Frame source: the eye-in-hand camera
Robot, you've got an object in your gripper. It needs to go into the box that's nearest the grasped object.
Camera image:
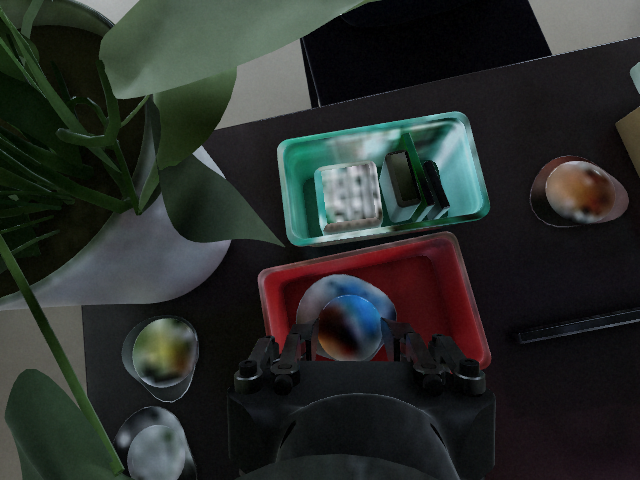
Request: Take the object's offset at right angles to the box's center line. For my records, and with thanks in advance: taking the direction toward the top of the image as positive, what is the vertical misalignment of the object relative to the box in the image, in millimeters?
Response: -1.0 mm
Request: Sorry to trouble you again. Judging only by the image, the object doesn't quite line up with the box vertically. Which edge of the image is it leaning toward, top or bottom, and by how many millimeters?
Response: Bottom, 1.0 mm
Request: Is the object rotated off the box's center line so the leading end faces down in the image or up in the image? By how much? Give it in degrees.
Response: Hard to tell from this view: somewhere between 17.0 deg up and 15.0 deg down. A closer look or another angle would help.
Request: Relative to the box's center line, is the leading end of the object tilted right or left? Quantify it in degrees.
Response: Hard to tell from this view: somewhere between 29.0 deg left and 3.0 deg right. A closer look or another angle would help.
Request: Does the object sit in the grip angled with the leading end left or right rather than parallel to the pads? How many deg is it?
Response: Hard to tell from this view: somewhere between 22.0 deg left and 11.0 deg right. A closer look or another angle would help.
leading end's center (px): (346, 317)
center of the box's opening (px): (369, 316)
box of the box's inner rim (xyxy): [261, 234, 488, 402]
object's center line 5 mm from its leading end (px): (346, 317)
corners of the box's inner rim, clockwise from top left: (261, 273), (451, 234), (488, 363), (281, 402)
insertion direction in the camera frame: [0.08, 0.20, 0.98]
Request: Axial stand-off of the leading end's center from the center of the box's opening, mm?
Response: Can't tell exactly when looking along the axis: probably 0 to 20 mm. A side view would settle it.
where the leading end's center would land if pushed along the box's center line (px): (346, 317)
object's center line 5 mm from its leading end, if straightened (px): (345, 317)
